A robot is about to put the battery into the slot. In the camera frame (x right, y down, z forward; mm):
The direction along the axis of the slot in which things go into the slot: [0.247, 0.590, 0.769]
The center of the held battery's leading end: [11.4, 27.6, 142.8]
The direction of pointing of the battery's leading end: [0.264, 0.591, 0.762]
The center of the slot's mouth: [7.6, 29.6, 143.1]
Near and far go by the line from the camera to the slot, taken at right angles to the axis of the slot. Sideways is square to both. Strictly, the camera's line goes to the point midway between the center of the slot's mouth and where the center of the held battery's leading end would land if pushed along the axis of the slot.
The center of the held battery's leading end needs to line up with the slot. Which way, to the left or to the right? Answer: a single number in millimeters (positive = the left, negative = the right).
4
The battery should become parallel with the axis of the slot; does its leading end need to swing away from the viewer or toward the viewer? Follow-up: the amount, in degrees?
Away, 1 deg
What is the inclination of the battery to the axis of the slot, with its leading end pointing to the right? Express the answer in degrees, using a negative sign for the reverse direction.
1
